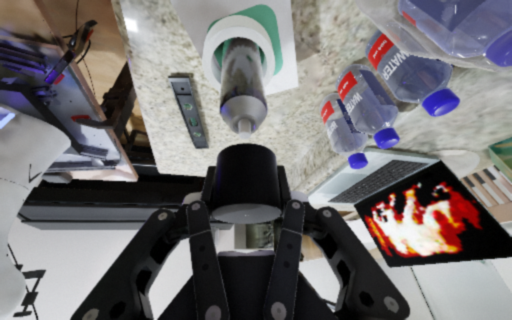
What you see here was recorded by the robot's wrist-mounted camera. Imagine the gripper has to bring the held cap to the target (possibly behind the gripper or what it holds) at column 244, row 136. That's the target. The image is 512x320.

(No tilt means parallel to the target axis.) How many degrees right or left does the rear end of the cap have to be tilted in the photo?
2° right.
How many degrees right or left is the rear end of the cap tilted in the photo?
2° left.
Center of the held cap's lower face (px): (246, 161)
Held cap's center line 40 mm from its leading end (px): (247, 205)
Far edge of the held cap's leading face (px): (247, 175)
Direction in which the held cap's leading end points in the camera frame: [-0.03, -0.84, 0.54]
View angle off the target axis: 50 degrees
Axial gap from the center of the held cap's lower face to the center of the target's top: 30.0 mm
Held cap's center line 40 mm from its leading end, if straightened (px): (248, 205)
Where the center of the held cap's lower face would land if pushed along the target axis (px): (245, 134)
